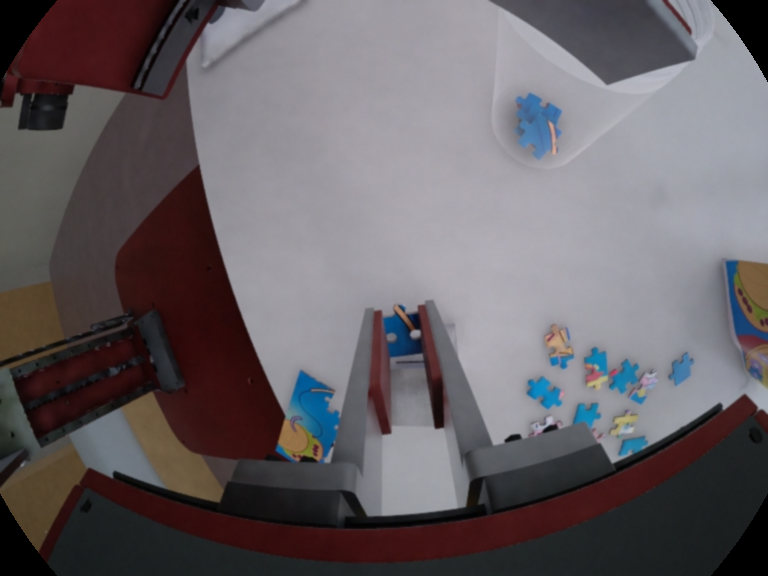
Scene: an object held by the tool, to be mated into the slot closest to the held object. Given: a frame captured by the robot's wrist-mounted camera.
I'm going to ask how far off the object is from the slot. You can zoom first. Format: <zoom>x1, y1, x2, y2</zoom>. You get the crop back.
<zoom>360, 300, 460, 400</zoom>
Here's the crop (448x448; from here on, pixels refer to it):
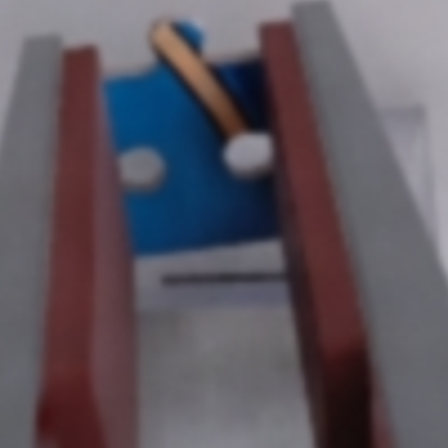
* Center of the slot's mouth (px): (236, 277)
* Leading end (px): (207, 244)
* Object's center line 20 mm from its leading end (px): (181, 66)
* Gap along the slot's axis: 3.8 mm
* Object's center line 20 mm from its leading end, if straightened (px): (177, 36)
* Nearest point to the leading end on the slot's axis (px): (231, 241)
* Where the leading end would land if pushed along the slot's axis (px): (212, 281)
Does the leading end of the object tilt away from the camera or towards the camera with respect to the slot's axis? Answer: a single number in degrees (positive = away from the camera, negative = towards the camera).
20
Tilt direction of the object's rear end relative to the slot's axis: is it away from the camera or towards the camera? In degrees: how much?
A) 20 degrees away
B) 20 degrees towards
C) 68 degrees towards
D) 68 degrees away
B
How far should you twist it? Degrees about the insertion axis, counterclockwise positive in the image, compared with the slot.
-15
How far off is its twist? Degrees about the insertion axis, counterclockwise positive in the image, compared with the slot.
+15
